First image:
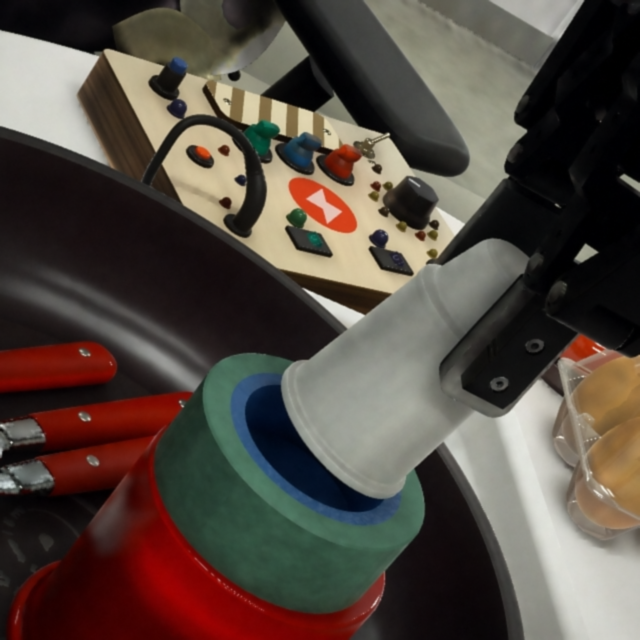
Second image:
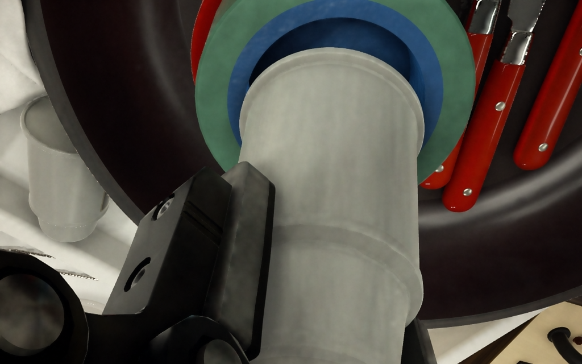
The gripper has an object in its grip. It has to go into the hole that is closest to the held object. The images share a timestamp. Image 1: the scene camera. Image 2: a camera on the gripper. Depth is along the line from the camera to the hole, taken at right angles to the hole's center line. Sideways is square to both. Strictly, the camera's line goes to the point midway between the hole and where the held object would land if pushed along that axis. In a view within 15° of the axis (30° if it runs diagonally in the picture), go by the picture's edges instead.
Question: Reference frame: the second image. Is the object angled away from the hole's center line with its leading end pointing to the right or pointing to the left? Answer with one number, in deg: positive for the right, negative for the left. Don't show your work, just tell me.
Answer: 9

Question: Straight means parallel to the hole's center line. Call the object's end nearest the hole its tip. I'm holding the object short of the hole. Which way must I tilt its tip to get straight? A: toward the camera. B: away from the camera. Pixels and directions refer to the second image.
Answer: B

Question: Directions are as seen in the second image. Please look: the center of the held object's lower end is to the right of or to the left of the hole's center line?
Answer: left

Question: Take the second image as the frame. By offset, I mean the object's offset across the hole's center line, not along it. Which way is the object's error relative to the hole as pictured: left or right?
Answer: Left

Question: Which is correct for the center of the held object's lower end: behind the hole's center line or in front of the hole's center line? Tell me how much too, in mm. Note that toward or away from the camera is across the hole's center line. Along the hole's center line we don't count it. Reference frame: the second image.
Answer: 1.9 mm behind

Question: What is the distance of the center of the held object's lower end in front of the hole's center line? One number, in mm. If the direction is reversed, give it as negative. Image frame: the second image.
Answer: -1.9

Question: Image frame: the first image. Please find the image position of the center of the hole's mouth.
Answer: (317, 446)

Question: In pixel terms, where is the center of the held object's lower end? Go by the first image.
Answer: (341, 431)

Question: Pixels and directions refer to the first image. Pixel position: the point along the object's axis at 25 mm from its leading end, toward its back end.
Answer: (404, 377)

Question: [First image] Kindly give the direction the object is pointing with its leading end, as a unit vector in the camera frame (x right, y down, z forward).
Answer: [-0.69, 0.61, 0.39]

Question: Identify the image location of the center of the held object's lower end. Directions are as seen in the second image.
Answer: (330, 129)

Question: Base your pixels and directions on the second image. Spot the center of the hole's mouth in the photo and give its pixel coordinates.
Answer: (335, 107)

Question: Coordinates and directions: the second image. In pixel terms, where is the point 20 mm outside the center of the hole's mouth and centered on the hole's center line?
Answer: (342, 146)

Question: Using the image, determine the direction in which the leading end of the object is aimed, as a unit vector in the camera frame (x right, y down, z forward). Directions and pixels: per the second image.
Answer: [0.11, -0.67, 0.73]

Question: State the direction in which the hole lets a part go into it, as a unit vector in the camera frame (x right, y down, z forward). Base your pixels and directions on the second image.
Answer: [-0.02, -0.58, 0.82]

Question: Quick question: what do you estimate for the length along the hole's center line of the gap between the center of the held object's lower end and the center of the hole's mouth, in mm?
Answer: 7.8

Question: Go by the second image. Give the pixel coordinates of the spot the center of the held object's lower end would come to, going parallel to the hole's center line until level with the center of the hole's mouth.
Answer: (328, 115)

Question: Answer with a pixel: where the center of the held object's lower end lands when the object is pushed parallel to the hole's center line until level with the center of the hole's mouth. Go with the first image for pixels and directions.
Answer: (325, 449)

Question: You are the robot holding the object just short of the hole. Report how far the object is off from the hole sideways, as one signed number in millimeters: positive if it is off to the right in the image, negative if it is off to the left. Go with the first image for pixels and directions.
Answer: +2.4 mm
